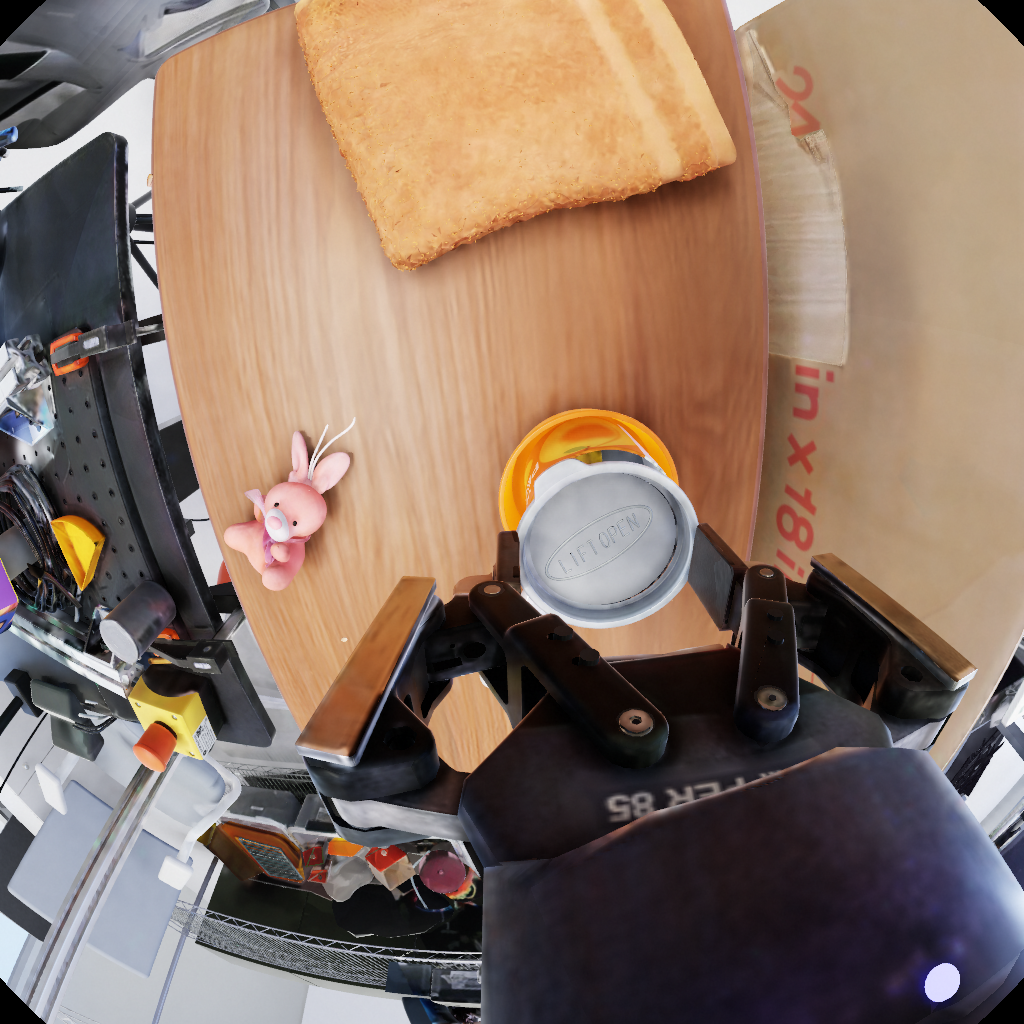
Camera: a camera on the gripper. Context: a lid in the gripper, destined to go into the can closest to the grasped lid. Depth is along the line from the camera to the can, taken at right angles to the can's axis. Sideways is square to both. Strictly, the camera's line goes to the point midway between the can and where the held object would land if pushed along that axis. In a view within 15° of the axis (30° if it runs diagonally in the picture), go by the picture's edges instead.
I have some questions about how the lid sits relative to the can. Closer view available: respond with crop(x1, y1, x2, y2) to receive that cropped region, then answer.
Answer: crop(430, 370, 710, 650)
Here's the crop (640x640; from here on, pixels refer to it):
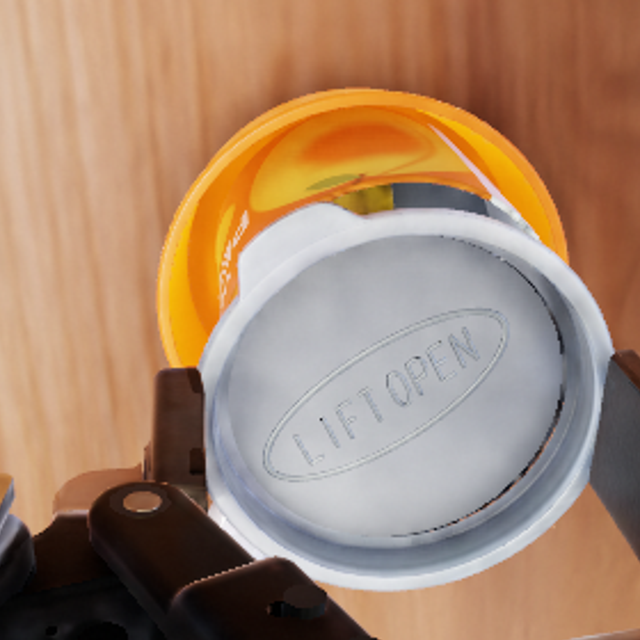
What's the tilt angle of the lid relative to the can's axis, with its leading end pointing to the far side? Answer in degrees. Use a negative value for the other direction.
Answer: -1
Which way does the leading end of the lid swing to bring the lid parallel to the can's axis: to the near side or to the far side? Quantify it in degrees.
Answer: 1° to the far side
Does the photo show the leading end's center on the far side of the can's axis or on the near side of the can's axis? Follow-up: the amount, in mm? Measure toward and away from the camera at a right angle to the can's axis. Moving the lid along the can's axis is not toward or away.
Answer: 6 mm to the near side
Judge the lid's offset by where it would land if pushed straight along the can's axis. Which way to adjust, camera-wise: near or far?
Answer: Far.
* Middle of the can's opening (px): [398, 342]
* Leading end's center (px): [399, 392]
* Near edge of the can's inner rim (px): [336, 193]
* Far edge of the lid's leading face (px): [455, 531]
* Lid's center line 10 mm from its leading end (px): [411, 423]
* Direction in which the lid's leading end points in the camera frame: [-0.01, -0.42, 0.91]
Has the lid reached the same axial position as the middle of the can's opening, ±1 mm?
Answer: No
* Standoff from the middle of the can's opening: 28 mm
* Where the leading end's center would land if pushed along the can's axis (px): [372, 322]
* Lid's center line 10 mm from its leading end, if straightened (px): [411, 423]
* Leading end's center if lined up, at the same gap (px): [428, 414]
